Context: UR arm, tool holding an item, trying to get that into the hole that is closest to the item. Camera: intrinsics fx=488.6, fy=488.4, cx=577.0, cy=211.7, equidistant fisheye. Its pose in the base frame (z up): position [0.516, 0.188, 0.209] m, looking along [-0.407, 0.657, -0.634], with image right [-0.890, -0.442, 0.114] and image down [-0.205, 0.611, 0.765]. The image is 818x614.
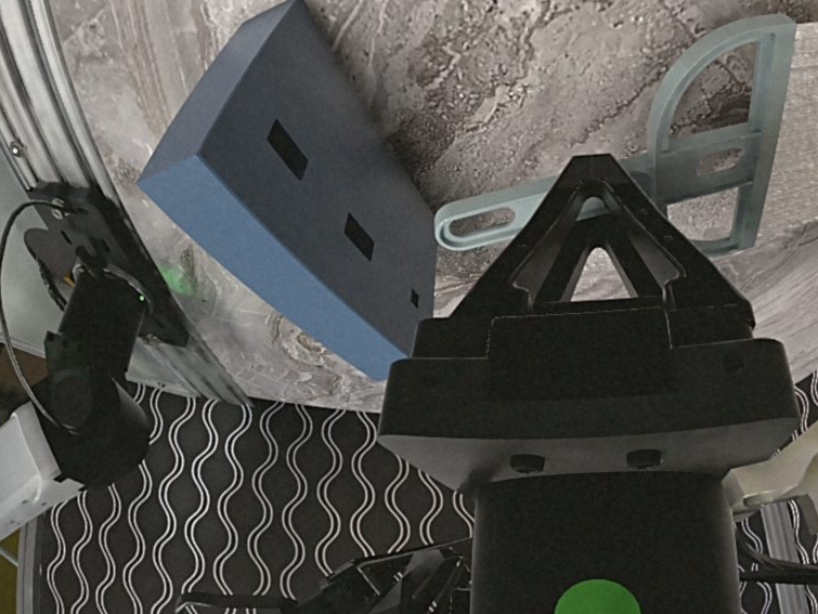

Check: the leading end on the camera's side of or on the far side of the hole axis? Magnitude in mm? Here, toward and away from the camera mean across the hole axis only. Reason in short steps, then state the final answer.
Leading end at [436, 232], hole at [359, 237]
Gap along the axis ≈ 31.8 mm
Pushed straight in, it lands at [357, 250]
Its miss has a component of 4.9 px towards the camera
Scale that way ≈ 1.35 px/mm
Offset = 4.9 / 1.35 = 3.6 mm
Final answer: 3.6 mm to the camera's side

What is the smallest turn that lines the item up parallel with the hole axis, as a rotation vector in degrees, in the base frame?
[-4, 5, 5]

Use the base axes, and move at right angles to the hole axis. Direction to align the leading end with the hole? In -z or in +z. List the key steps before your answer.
Move down in the image ≈ -4.2 mm, along [-0.40, 0.52, 0.75]
Move away from the camera ≈ 3.6 mm, along [-0.46, 0.59, -0.66]
z: -4.2 × 0.75 + 3.6 × -0.66 = -5.5 mm
Final answer: -z

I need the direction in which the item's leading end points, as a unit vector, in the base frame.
[0.83, 0.54, 0.11]

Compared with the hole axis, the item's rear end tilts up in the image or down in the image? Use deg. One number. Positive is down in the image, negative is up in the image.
-2

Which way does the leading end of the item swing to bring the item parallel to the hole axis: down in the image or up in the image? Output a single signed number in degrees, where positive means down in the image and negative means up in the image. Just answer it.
-2

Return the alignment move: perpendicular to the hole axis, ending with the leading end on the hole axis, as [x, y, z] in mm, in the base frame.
[0.0, -0.1, -5.5]

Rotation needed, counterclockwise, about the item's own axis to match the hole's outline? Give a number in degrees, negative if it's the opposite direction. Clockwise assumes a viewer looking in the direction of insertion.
+4

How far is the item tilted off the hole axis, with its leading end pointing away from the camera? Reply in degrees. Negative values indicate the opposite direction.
-8
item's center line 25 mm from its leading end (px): [506, 214]
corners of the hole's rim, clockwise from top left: [348, 211], [374, 242], [371, 263], [343, 232]
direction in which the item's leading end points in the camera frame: [-0.97, 0.24, -0.06]
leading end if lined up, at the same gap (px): [437, 219]
